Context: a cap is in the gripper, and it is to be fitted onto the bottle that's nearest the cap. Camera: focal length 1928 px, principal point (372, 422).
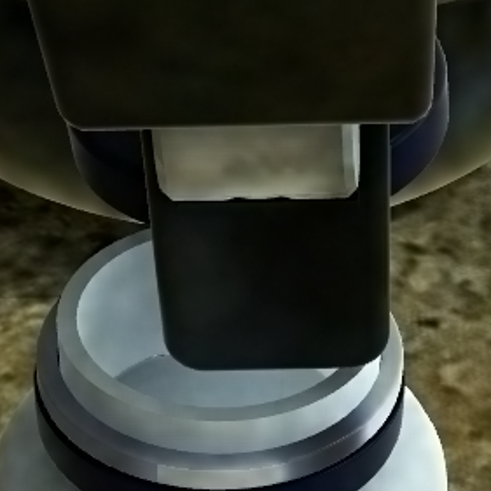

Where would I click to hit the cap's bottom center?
(260, 124)

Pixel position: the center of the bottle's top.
(220, 313)

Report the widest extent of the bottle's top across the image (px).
326

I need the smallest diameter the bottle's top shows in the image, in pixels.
203

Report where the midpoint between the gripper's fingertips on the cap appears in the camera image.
(284, 223)

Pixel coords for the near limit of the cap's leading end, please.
(262, 239)

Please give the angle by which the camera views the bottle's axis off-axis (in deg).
52

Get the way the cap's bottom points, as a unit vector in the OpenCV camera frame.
[0.07, 0.73, 0.68]

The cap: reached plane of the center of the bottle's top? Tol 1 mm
No

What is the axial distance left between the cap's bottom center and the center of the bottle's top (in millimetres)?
14

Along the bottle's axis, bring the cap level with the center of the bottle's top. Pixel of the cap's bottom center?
(259, 233)

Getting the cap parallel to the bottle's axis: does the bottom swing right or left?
Left

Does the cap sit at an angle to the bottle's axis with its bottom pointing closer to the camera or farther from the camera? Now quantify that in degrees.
1 deg farther

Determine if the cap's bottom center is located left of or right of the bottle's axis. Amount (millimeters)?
4 mm right

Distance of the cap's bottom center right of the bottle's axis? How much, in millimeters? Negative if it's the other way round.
4

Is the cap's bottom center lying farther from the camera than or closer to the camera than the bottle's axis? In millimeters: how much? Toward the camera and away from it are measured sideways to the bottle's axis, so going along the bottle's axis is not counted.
14 mm farther

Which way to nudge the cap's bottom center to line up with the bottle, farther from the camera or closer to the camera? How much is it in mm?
14 mm closer
